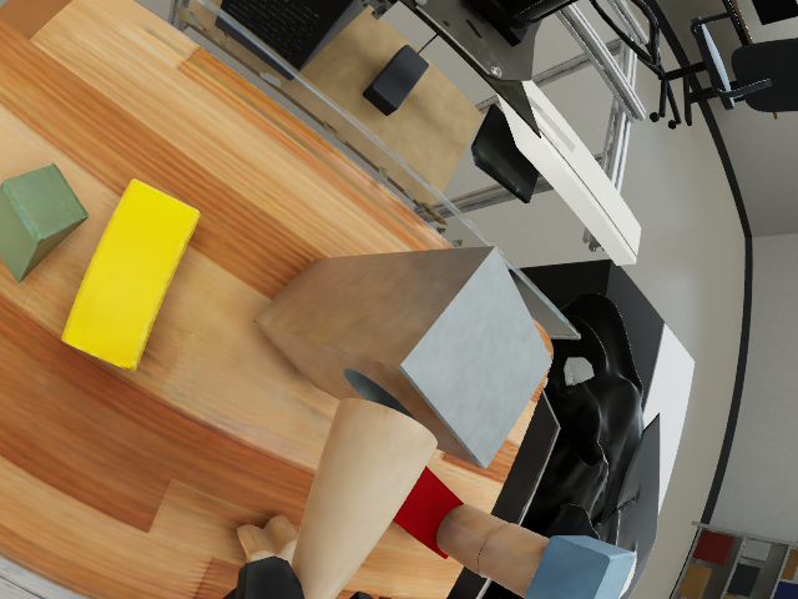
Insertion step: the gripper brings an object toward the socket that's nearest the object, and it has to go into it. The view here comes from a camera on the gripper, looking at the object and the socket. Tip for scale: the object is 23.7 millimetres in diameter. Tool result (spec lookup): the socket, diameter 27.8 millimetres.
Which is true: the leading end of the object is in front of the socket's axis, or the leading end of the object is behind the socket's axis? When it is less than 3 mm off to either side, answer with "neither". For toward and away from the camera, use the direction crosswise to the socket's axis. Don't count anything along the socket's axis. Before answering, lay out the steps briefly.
Leading end at [387, 426], socket at [380, 401]
Gap along the axis ≈ 8.6 mm
Pushed straight in, it lands at [410, 397]
Its miss has a component of 21.2 px toward the viewer
Scale that way ≈ 0.89 px/mm
Offset = 21.2 / 0.89 = 23.8 mm
So: in front

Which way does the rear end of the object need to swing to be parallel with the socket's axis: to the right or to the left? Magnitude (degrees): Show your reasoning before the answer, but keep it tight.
Leading end at [387, 426]
30 mm back along its center line: [329, 549]
If it were straight, that would be at [300, 529]
The difference has a component of 34.2 px to the right
At about 4.83 px/mm, that's 34.2 / 4.83 = 7.1 mm
Its rear end leans asin(7.1 / 30) = 14° that way, so its leading end points to the left
So: 14° left

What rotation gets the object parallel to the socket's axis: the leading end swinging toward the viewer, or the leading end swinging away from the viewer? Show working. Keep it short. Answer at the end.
If it were straight, the object would be seen about 80° from end-on
It's seen about 72° from end-on
Its rear end leans 80 - 72 = 8° toward the viewer, so its leading end points away from the viewer
So: toward

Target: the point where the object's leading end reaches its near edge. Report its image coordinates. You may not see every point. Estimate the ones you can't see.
[398, 411]

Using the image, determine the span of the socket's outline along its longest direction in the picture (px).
98

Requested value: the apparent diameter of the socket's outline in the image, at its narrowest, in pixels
20

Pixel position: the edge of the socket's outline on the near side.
[387, 391]

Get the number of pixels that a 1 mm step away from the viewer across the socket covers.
0.7

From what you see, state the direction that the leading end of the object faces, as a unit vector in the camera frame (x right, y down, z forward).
[0.37, -0.73, 0.57]

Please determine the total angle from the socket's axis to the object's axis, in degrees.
16
